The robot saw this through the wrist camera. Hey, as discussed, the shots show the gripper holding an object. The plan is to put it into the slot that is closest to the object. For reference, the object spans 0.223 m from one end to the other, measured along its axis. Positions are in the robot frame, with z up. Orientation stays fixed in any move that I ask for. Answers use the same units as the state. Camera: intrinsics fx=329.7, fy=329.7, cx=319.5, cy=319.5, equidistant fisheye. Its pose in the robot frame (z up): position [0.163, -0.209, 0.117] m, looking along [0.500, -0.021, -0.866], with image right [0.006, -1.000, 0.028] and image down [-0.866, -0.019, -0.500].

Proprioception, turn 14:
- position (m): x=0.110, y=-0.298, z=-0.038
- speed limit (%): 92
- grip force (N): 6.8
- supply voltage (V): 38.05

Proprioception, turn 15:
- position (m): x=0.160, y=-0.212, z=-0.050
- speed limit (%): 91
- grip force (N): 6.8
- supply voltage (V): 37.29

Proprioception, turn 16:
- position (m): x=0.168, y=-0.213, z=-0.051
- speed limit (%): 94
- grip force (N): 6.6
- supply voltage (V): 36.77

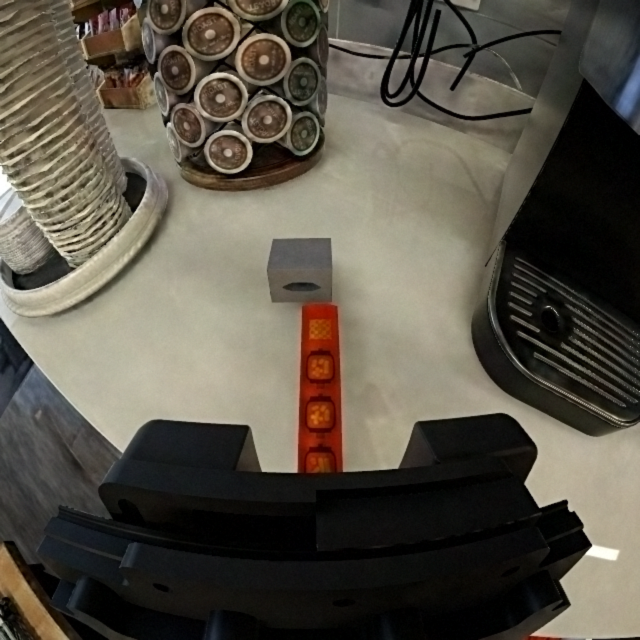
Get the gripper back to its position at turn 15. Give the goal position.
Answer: x=0.160, y=-0.212, z=-0.050
